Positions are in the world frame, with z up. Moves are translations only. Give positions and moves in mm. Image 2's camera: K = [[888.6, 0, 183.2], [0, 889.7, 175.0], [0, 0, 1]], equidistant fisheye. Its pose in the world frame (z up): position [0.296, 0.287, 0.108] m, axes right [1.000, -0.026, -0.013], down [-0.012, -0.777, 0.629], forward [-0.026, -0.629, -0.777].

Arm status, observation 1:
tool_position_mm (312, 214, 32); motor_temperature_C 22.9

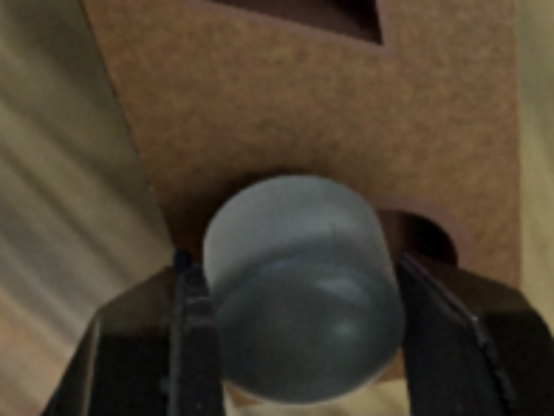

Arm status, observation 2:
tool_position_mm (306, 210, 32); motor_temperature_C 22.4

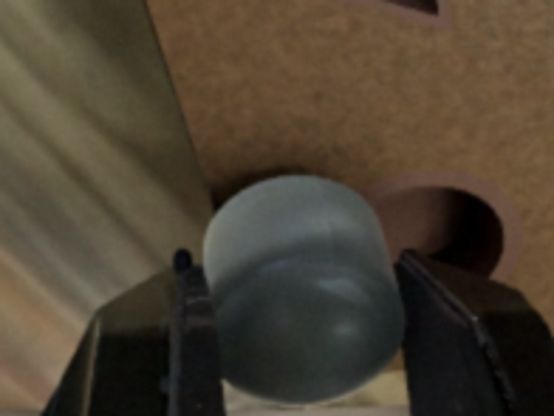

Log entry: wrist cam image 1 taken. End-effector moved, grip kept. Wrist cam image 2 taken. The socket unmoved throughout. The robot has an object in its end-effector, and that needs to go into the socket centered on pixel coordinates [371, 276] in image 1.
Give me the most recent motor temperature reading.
22.4 C
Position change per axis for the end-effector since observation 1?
(-6, -4, 0)
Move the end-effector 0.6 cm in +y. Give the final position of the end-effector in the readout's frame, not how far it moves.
(306, 216, 32)
